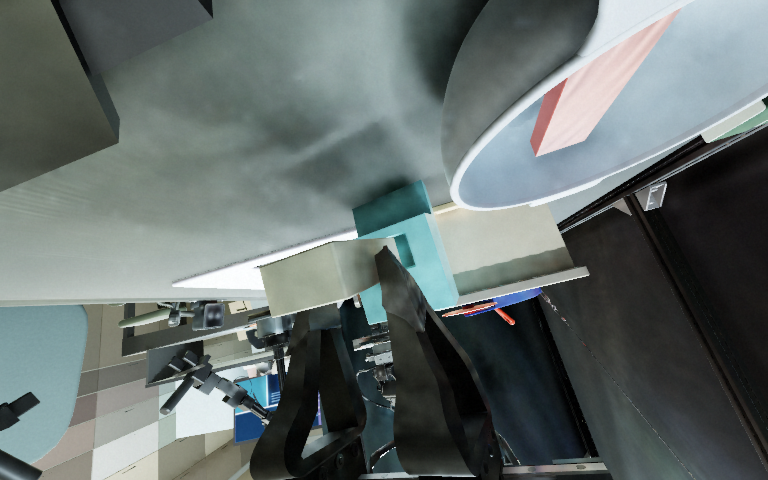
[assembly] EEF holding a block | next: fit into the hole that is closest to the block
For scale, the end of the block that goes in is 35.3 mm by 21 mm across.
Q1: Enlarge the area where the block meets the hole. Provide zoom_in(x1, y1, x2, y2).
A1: zoom_in(240, 160, 460, 380)
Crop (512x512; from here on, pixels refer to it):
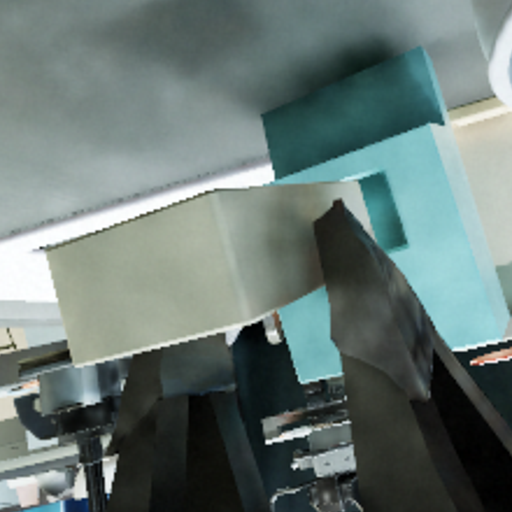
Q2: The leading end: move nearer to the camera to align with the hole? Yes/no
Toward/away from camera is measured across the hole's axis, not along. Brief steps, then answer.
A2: Leading end at (311, 235), hole at (337, 225)
Gap along the axis ≈ 30.4 mm
Pushed straight in, it lands at (350, 223)
Its miss has a component of 13.1 px nearer to the camera
Scale that way ≈ 2.91 px/mm
Offset = 13.1 / 2.91 = 4.5 mm
Answer: no
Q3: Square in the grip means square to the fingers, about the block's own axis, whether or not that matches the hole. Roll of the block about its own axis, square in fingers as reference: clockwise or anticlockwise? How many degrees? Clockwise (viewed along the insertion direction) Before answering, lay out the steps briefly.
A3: Across its leading end, its midline runs from (300, 197) to (322, 272)
Square in the fingers, that would run from (297, 199) to (326, 271)
So it's rolled about 6° clockwise
Answer: 6° clockwise
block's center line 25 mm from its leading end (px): (268, 247)
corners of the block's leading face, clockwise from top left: (246, 215), (358, 178), (382, 256), (267, 287)
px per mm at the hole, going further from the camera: 2.9
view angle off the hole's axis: 22°
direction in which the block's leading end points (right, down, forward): [0.36, -0.03, 0.93]
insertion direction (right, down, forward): [0.37, -0.05, 0.93]
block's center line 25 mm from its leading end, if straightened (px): (267, 248)
